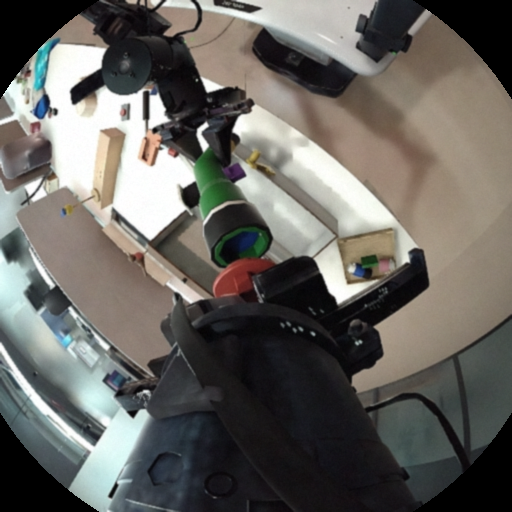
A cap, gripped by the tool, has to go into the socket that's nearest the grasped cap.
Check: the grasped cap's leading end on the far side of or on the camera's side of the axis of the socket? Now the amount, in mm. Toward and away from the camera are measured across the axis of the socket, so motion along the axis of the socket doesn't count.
0 mm
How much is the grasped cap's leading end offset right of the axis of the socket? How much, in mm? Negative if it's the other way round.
-7
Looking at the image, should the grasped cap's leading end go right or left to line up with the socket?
Right
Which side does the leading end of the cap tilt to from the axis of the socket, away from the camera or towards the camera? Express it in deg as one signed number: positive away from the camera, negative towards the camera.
7.8
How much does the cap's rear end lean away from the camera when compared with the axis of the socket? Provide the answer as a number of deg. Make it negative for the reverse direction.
-7.8
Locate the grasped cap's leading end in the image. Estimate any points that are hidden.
x=244, y=273
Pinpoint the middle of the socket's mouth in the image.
x=242, y=248
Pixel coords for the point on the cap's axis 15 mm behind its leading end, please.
x=249, y=287
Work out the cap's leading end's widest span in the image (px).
48
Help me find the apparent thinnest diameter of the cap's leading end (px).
30
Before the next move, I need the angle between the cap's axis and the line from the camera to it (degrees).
51.7
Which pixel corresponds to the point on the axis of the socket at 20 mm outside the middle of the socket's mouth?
x=250, y=265
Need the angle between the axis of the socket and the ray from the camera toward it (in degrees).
52.9
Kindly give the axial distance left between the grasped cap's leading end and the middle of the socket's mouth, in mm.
25
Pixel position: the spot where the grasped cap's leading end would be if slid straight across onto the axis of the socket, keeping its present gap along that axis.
x=252, y=270
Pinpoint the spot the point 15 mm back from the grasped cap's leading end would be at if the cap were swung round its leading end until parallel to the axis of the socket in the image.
x=250, y=288
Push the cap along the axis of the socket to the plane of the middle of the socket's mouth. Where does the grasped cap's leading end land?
x=235, y=252
